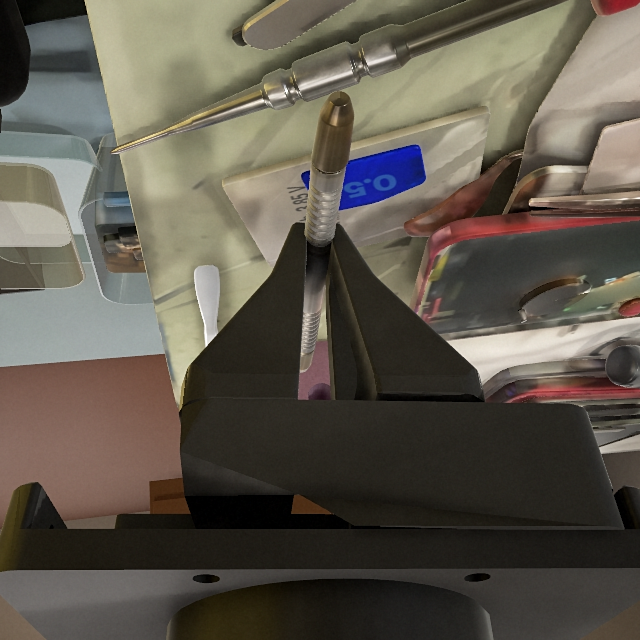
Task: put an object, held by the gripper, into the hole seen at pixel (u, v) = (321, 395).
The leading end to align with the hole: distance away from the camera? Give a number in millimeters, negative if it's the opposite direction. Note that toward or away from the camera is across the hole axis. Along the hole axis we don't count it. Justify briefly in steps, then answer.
Leading end at [301, 366], hole at [321, 395]
Gap along the axis ≈ 42.5 mm
Pushed straight in, it lands at [296, 402]
Its miss has a component of 10.7 px toward the camera
Scale that way ≈ 2.13 px/mm
Offset = 10.7 / 2.13 = 5.0 mm
So: 5.0
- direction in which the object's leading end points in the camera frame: [-0.08, 0.44, 0.90]
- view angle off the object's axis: 22 degrees
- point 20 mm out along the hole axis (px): [324, 379]
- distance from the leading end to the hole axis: 11.5 mm
